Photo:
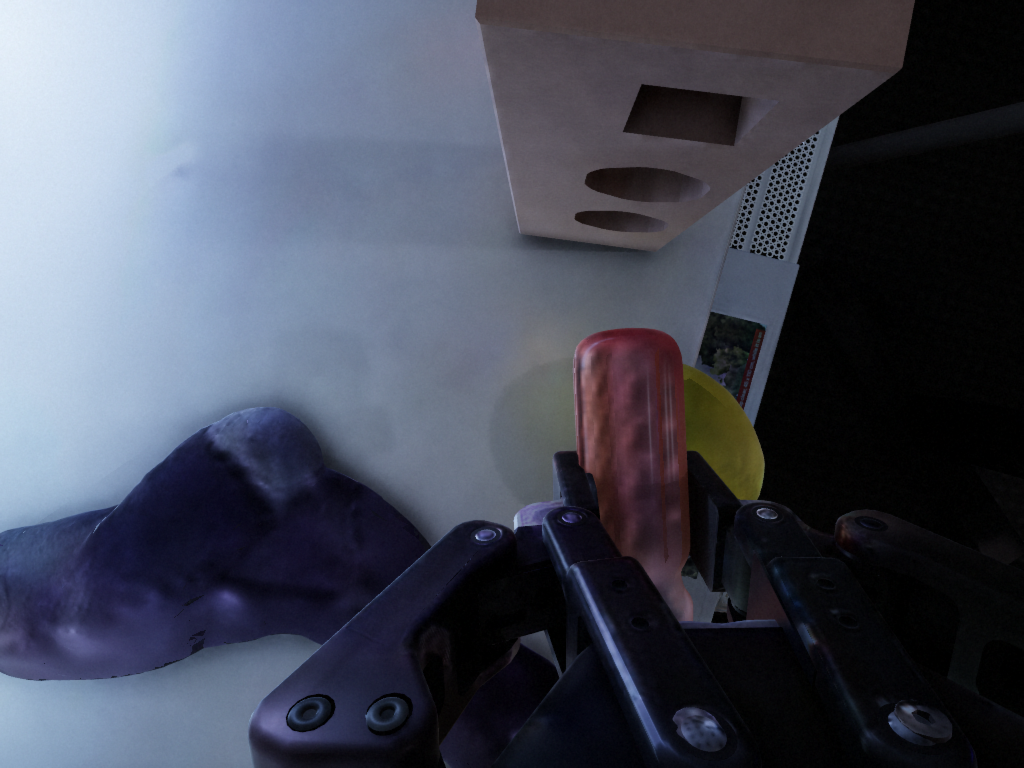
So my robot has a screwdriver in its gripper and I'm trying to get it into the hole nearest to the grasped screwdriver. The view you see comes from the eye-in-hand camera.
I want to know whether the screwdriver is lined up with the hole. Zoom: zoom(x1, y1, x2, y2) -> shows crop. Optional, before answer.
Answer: zoom(470, 90, 1010, 630)
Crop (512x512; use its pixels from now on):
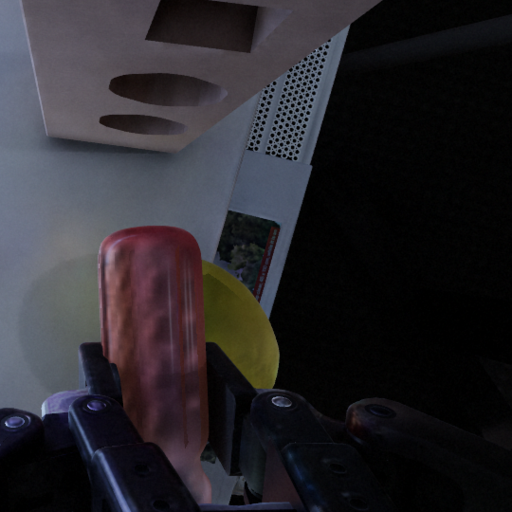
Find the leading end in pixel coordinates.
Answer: (146, 226)
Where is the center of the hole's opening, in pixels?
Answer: (166, 91)
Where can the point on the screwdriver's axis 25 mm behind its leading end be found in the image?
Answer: (150, 315)
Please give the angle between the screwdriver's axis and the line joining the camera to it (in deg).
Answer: 86
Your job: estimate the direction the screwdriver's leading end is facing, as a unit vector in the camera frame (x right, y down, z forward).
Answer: [-0.05, -1.00, -0.01]
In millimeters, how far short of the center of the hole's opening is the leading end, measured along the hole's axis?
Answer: 39 mm
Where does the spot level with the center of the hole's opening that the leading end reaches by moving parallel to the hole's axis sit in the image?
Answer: (168, 83)
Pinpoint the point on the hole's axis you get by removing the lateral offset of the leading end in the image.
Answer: (145, 226)
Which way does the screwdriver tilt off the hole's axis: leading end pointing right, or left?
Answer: Left
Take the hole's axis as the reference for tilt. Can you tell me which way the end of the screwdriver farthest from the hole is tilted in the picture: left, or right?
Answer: Right
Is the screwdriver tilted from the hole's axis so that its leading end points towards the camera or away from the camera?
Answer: Away
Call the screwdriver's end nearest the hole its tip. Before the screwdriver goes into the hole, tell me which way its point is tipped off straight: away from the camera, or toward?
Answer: Away
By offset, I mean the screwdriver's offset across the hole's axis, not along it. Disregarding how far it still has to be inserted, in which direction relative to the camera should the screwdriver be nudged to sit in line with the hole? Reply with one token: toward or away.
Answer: away
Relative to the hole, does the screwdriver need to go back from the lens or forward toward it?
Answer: Back from the lens, 8 mm.
